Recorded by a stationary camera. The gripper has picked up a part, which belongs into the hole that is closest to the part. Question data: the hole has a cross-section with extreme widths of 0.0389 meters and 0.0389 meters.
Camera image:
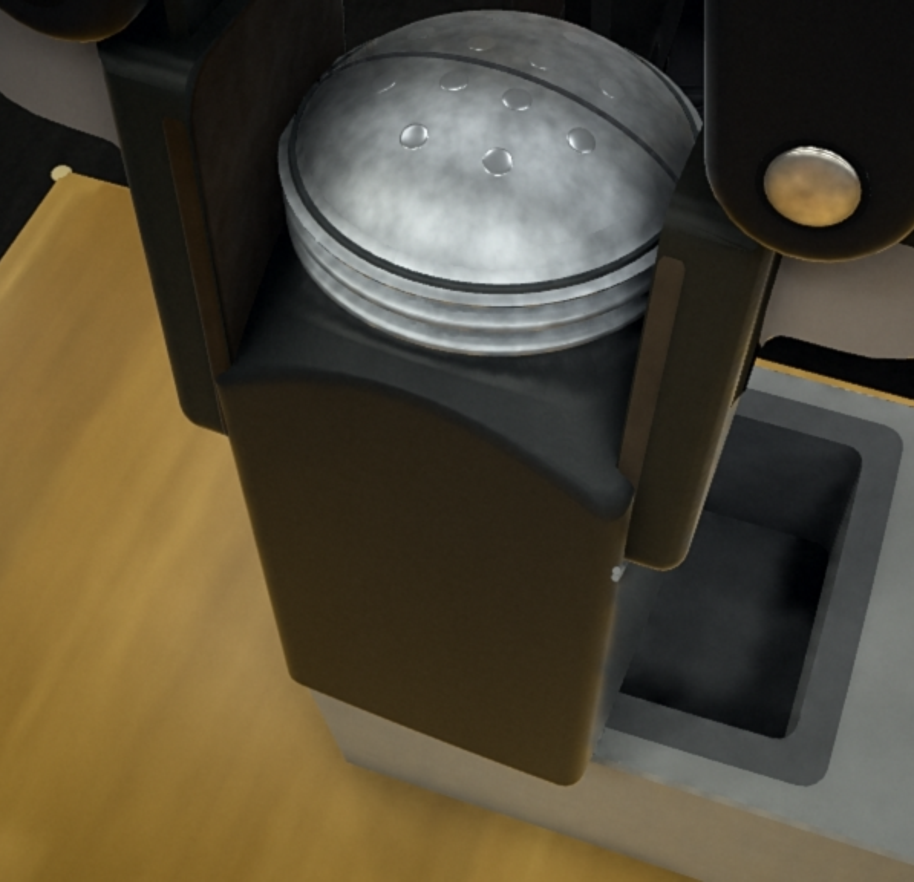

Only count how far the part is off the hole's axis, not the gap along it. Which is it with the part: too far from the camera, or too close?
Too close to the camera, 10.8 mm.

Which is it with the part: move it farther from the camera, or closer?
Move it farther from the camera, 10.8 mm.

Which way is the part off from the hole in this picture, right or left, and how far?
Left, 20.6 mm

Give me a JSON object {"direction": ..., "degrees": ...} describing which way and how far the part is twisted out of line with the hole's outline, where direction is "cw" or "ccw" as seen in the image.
{"direction": "cw", "degrees": 3}

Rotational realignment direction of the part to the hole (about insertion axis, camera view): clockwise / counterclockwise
counterclockwise

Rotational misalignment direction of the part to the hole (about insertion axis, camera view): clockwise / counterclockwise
clockwise

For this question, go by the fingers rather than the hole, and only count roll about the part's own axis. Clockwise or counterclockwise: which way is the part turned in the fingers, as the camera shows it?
clockwise

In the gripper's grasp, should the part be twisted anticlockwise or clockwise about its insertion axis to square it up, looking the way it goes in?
Anticlockwise

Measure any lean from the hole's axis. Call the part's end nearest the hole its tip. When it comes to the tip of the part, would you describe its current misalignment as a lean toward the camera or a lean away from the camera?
Toward

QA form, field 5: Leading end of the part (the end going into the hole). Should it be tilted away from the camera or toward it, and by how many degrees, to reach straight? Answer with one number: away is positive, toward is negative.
7°

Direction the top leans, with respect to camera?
Away from the camera.

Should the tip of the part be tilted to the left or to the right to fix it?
The tip should be tilted to the right.

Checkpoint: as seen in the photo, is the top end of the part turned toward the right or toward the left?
right

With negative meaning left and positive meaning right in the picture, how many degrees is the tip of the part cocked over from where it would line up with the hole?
-4°
